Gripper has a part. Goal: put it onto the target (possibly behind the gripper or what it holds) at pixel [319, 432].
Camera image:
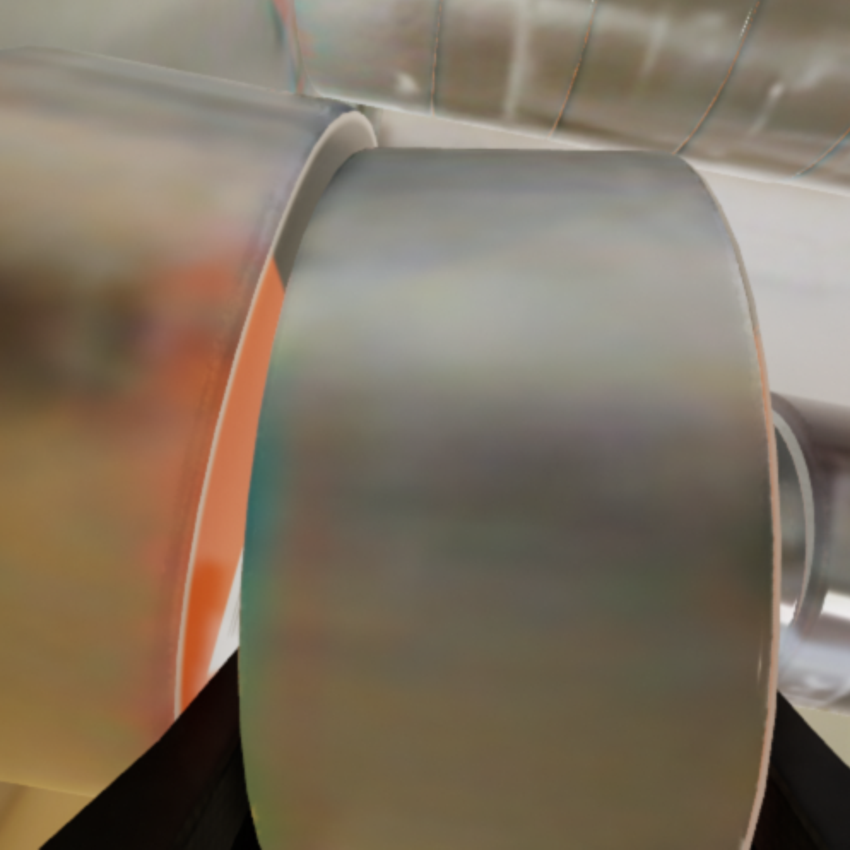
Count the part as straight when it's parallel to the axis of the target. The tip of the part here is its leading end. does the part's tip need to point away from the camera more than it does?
no

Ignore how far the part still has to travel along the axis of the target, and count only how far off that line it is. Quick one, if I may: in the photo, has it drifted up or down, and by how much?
Down, 6.7 mm

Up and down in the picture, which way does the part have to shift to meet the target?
Up

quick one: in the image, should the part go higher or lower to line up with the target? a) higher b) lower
a

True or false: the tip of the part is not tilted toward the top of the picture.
True
